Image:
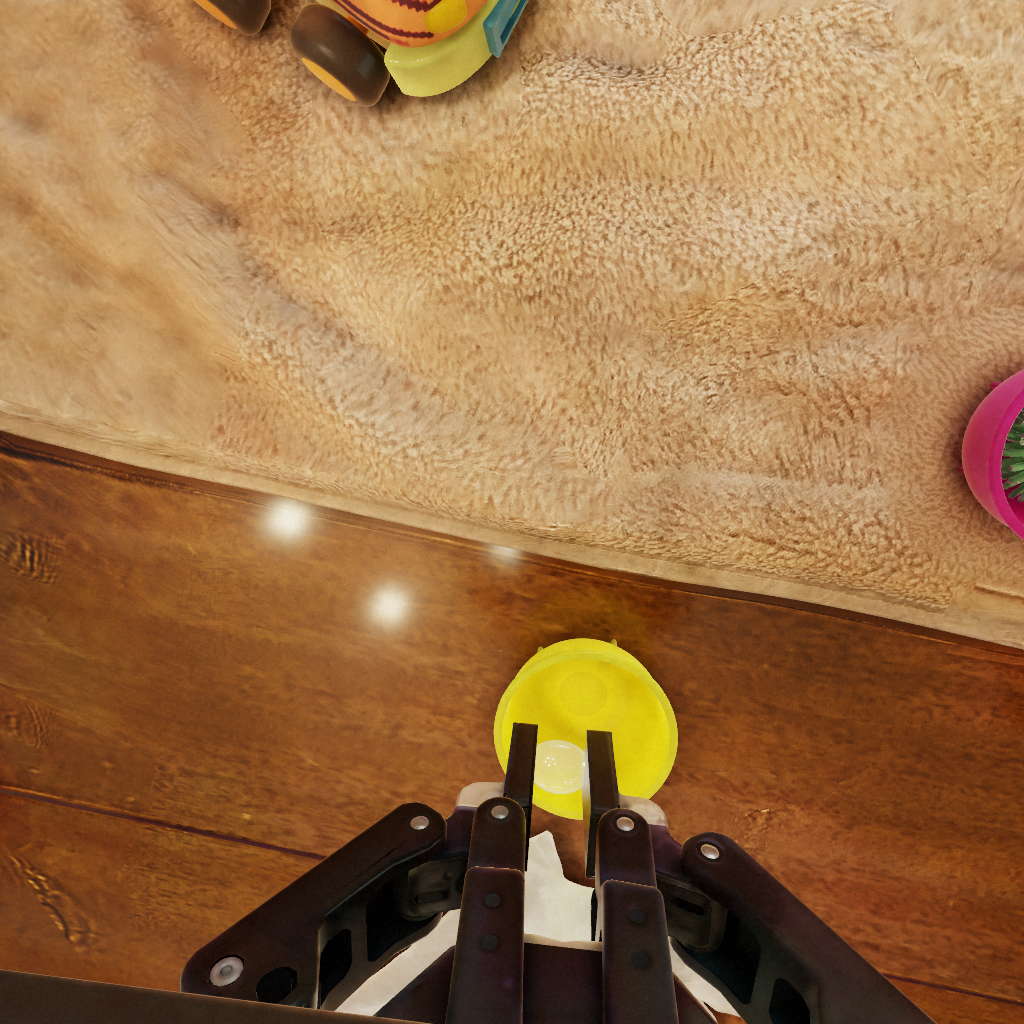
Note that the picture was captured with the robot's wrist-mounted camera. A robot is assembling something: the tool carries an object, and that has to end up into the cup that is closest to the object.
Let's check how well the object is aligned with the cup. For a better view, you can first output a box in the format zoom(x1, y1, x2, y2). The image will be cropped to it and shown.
zoom(410, 570, 760, 920)
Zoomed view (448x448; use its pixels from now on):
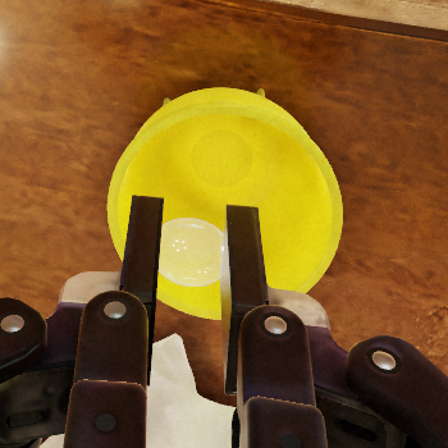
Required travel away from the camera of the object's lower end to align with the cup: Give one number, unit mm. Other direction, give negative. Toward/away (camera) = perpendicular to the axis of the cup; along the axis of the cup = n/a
0.2
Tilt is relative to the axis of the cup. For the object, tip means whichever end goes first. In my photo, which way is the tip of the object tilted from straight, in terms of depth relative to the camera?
Toward the camera
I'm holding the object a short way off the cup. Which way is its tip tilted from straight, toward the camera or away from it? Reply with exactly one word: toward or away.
toward
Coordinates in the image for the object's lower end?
(190, 243)
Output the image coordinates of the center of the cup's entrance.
(223, 215)
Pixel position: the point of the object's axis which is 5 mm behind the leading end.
(190, 259)
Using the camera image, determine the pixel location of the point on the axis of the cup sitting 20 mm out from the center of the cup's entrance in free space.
(224, 260)
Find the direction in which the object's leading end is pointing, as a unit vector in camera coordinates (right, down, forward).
[0.09, -0.41, 0.91]
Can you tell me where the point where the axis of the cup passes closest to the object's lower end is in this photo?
(224, 245)
